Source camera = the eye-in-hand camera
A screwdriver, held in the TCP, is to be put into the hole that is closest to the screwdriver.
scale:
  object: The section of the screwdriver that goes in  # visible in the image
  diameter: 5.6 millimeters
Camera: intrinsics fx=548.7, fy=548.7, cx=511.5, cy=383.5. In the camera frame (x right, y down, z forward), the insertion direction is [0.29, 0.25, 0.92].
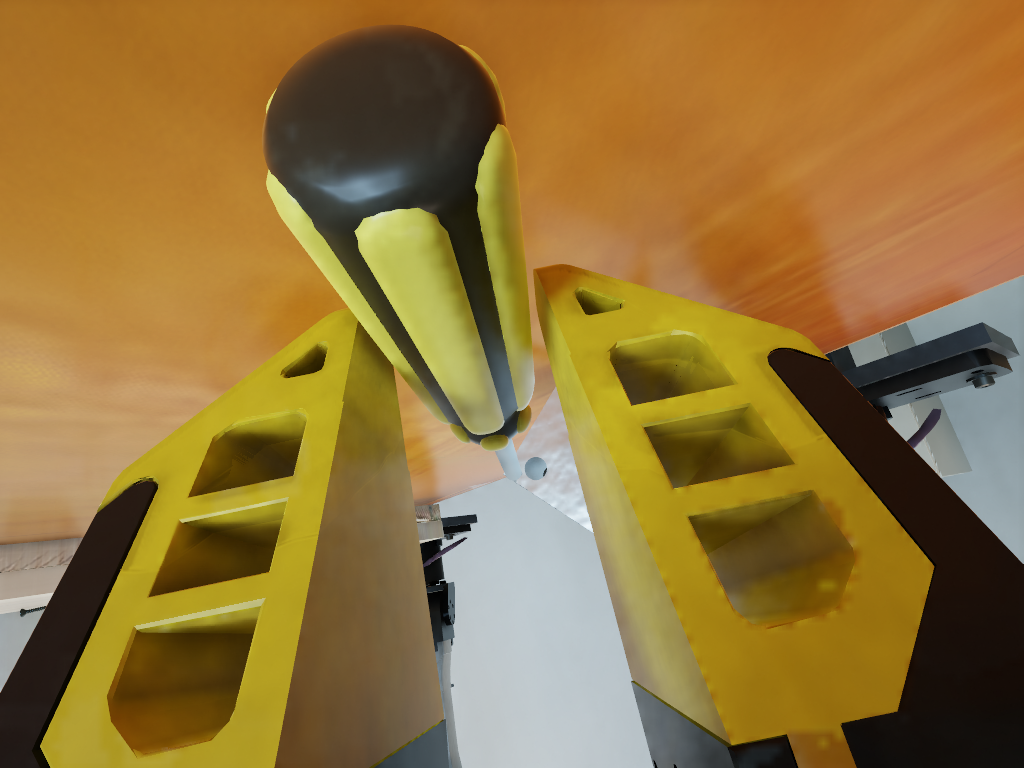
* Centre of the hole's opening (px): (535, 468)
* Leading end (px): (516, 479)
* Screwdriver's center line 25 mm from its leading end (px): (510, 465)
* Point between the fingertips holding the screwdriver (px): (456, 305)
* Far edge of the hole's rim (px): (525, 464)
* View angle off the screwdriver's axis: 11°
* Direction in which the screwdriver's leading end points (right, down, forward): [0.08, 0.34, 0.94]
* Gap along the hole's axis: 30 mm
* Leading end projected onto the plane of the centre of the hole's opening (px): (536, 485)
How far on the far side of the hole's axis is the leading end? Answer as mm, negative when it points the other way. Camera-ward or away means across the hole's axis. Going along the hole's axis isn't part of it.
-3
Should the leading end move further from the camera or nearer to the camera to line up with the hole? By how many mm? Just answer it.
3 mm further
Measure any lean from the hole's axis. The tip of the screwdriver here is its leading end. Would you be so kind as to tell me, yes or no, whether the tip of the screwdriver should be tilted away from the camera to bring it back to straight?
No
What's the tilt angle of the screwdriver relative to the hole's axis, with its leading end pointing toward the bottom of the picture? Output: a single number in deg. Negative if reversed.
9
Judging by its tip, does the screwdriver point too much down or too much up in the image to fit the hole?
down
